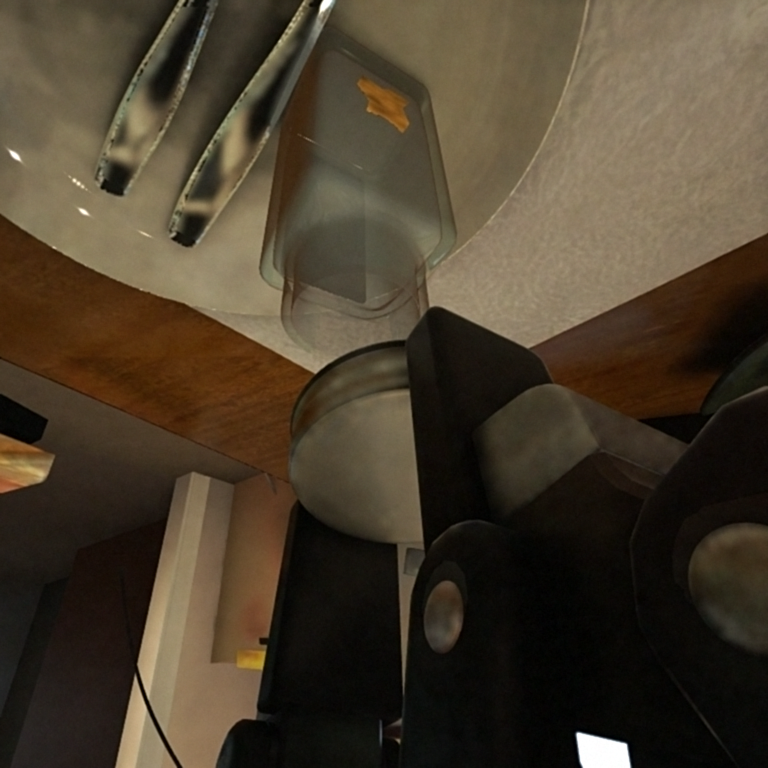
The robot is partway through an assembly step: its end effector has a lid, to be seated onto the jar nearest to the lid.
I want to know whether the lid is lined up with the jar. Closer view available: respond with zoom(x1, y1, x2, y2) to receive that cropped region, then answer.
zoom(130, 100, 590, 560)
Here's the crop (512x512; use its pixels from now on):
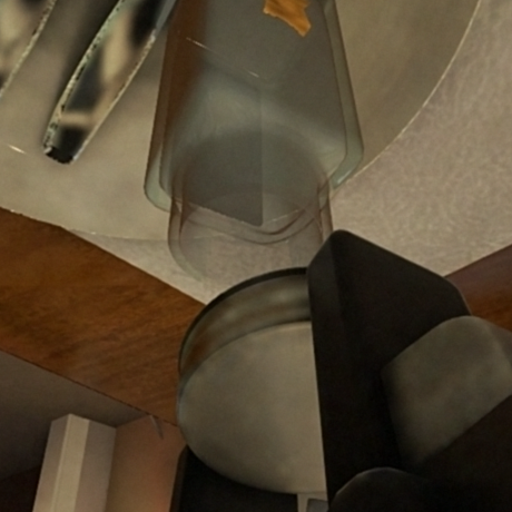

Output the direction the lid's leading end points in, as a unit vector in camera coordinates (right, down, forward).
[-0.03, -0.63, 0.78]

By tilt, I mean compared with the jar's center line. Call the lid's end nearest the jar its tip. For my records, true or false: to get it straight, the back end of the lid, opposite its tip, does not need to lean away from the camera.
False

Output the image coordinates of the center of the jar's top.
[251, 246]

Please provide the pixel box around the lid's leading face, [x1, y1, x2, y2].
[179, 263, 433, 447]

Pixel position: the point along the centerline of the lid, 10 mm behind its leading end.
[310, 415]

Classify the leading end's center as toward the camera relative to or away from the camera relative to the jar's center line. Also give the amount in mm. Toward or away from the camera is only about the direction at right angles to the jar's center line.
9 mm toward

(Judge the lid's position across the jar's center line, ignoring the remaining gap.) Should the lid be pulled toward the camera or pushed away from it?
pushed

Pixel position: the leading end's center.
[306, 370]
